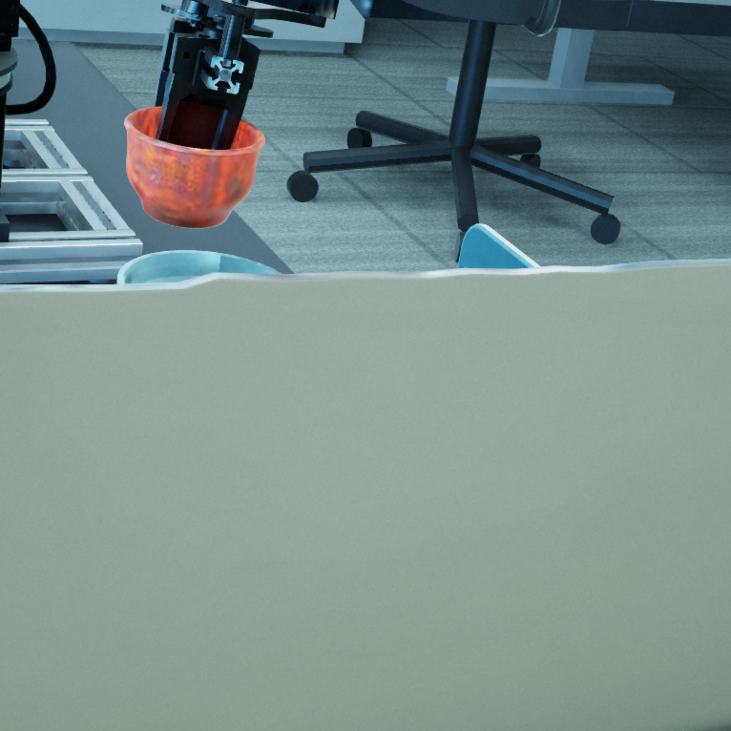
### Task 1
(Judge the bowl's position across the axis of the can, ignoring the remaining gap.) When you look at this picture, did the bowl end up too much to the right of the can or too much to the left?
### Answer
left
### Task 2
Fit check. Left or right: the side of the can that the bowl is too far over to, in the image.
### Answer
Left
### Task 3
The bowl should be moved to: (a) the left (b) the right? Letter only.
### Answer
b
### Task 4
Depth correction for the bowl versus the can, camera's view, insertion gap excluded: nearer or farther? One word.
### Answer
farther
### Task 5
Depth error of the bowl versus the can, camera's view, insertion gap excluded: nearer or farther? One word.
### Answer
nearer
